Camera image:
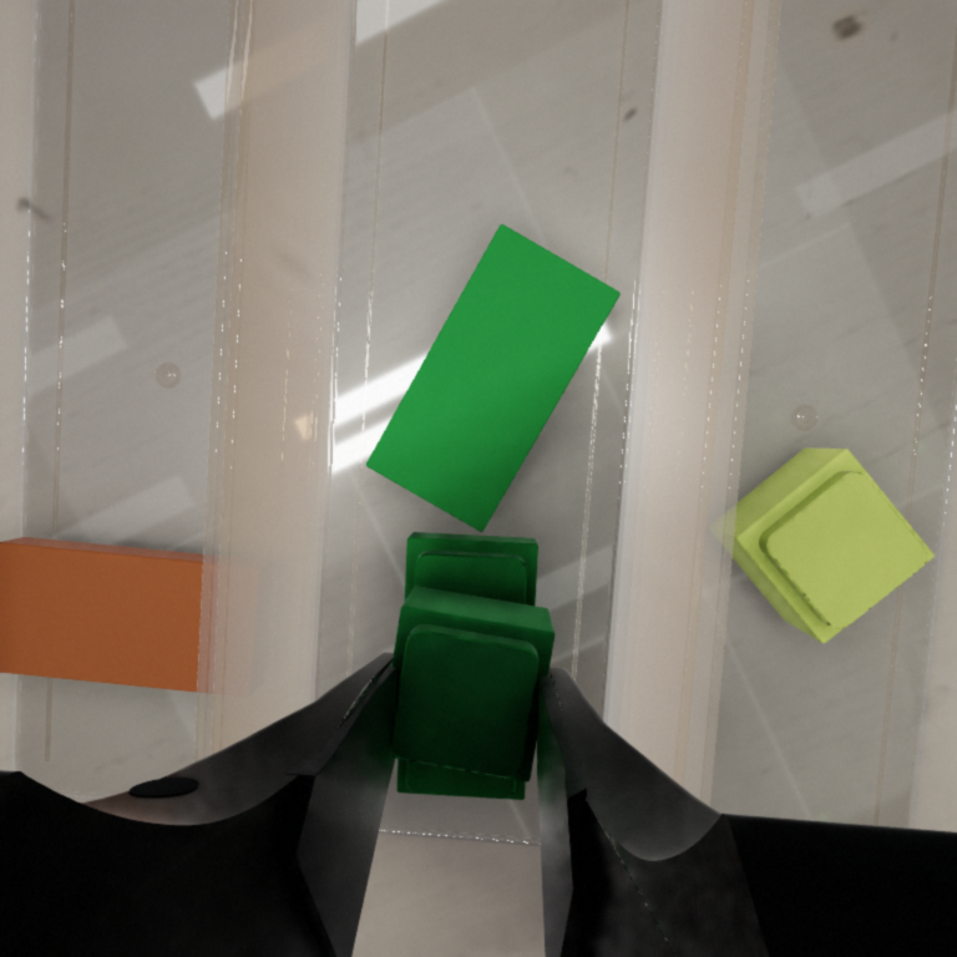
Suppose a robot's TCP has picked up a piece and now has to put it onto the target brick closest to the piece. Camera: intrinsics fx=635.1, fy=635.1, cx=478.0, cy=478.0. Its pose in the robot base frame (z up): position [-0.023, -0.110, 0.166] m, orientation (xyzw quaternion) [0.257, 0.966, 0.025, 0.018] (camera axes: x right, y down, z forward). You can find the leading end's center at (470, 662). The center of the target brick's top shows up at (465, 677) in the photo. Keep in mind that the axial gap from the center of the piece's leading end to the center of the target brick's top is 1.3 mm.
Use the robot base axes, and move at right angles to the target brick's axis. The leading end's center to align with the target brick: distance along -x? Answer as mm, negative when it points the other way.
-3.1

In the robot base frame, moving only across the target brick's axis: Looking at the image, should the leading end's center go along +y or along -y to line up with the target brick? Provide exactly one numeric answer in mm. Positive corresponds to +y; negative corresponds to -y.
+2.9

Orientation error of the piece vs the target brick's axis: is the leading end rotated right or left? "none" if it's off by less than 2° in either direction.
none

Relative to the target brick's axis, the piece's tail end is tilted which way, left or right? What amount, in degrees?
1° left

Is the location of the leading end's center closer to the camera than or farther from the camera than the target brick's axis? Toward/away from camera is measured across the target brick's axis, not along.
closer

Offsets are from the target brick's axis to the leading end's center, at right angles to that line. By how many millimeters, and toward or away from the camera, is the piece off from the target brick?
4.2 mm toward the camera.
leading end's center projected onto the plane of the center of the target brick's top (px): (470, 660)

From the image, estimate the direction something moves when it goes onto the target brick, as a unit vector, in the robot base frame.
[0.00, 0.00, -1.00]

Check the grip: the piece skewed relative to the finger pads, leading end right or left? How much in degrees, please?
0°
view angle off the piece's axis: 20°

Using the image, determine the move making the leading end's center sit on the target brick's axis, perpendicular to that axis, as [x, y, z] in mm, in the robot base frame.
[3.1, 2.9, 0.0]

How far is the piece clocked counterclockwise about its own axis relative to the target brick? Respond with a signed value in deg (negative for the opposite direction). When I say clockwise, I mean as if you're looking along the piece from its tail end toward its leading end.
-7
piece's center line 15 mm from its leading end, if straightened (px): (468, 687)

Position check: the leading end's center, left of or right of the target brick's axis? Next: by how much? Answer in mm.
0.8 mm right

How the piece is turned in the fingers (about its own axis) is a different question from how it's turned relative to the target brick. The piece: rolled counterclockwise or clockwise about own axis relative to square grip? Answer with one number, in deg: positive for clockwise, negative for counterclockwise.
+7
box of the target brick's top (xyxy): [404, 552, 528, 801]
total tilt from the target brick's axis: 1°
